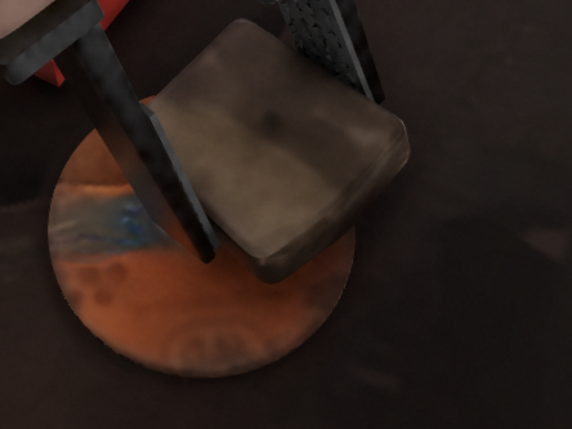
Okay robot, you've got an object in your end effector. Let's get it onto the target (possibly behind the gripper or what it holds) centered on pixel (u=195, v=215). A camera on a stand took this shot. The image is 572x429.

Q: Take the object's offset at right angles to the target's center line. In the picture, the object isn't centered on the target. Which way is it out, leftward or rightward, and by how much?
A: Rightward, 24 mm
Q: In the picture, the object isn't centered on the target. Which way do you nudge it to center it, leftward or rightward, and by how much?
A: Leftward, 24 mm
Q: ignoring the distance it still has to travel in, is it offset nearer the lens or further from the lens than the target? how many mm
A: further from the lens, 6 mm
